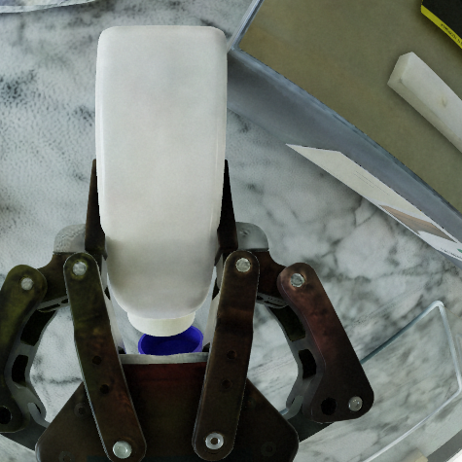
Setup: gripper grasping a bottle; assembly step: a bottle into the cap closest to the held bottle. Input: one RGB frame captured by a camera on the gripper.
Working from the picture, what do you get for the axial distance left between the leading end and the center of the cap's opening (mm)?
31.0
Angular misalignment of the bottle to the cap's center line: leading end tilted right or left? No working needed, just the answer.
left
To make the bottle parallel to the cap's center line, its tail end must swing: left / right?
left
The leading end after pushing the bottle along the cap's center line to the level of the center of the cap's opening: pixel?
(171,358)
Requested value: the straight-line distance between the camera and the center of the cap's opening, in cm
22.1 cm
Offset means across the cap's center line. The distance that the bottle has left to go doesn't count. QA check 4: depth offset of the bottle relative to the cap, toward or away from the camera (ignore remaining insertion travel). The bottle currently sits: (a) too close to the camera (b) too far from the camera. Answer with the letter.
a
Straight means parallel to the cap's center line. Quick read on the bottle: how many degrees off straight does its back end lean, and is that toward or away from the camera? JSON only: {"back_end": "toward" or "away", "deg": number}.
{"back_end": "toward", "deg": 13.0}
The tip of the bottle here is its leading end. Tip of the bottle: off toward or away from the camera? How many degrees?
Away, 13.0°
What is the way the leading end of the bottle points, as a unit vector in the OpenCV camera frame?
[-0.04, 0.91, 0.41]
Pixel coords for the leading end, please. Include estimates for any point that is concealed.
(161,312)
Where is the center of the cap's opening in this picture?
(170,341)
